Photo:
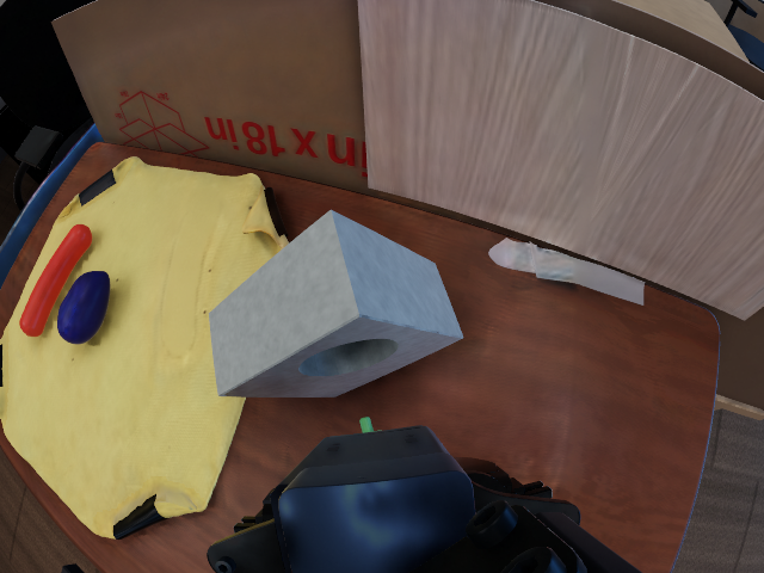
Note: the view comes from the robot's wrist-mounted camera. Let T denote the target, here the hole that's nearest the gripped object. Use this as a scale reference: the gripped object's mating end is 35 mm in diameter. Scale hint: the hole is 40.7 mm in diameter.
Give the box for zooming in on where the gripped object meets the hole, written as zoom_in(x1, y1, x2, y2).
zoom_in(190, 260, 400, 470)
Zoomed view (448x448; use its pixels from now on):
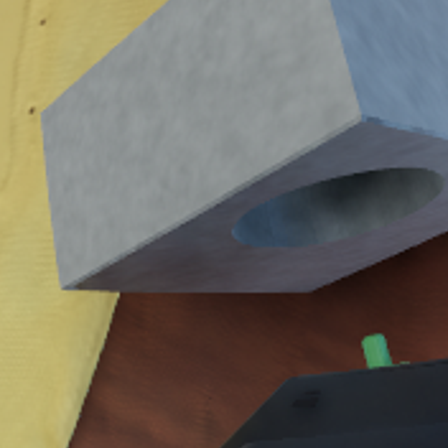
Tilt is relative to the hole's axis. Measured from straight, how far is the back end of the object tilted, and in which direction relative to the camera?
6°, toward the camera
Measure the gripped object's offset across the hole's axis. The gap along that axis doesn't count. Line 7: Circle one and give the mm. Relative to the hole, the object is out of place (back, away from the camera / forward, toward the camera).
Back, away from the camera, 8.6 mm
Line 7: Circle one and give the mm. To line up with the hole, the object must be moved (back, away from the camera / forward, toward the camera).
Forward, toward the camera, 8.6 mm
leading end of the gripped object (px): (372, 336)
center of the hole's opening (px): (339, 211)
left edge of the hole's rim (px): (233, 238)
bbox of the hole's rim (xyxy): [232, 167, 444, 247]
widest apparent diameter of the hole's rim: 219 px
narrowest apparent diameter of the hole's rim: 61 px
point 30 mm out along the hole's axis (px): (382, 368)
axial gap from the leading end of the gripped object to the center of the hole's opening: 22.8 mm
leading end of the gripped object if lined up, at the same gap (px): (371, 330)
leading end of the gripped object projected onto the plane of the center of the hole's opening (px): (341, 224)
